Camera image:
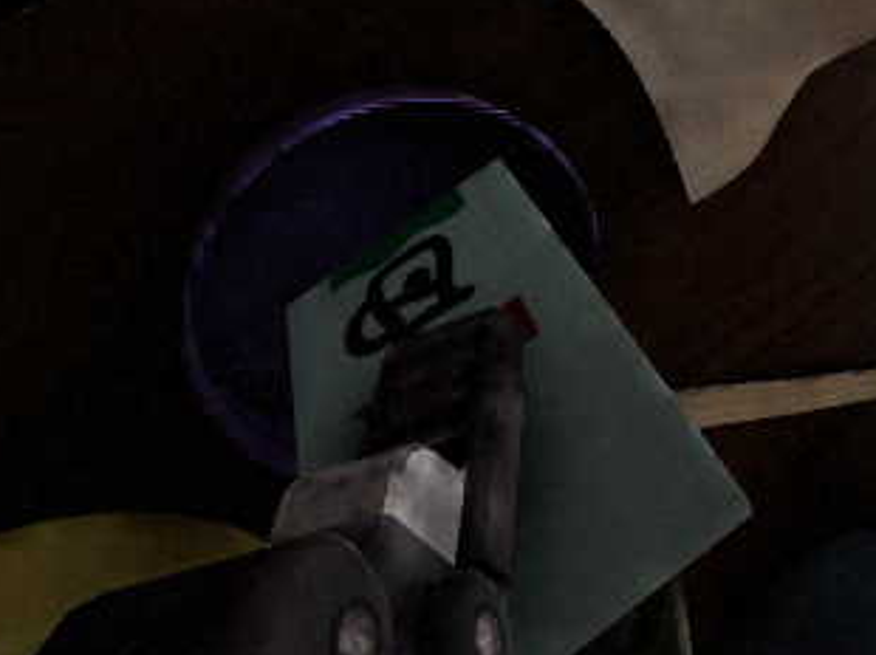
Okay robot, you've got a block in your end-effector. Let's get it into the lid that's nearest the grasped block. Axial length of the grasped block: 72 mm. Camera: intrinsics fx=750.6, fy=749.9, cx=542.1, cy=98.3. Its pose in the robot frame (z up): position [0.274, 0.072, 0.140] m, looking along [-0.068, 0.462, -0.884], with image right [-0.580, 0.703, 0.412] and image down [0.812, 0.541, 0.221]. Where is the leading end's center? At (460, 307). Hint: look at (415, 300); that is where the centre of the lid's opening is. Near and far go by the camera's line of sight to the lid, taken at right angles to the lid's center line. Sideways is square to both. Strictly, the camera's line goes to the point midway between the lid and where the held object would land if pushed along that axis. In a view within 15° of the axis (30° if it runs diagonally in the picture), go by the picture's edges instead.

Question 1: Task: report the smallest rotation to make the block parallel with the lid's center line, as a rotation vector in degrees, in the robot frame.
[0, -7, 0]
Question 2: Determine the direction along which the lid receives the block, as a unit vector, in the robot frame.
[0.00, 0.00, -1.00]
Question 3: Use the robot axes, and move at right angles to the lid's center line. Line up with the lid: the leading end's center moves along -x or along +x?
+x
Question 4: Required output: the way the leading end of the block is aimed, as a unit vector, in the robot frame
[-0.13, -0.01, -0.99]
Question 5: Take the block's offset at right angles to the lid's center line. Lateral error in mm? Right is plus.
7.3 mm
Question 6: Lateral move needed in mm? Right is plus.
-7.3 mm
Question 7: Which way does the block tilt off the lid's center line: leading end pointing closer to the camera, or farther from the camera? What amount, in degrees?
3.5 degrees closer
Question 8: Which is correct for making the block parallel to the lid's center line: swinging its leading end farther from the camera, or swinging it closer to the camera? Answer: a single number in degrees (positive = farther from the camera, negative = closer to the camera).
3.5
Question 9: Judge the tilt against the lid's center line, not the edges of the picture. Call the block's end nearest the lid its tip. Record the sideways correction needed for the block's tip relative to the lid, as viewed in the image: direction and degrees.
Left, 6.5°
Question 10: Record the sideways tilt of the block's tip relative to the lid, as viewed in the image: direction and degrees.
Right, 6.5°
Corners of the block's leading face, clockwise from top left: (284, 304), (499, 153), (607, 309), (424, 444)
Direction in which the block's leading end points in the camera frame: [-0.34, -0.33, 0.88]
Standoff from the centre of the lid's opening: 10.3 mm
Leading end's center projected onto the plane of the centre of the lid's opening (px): (445, 286)
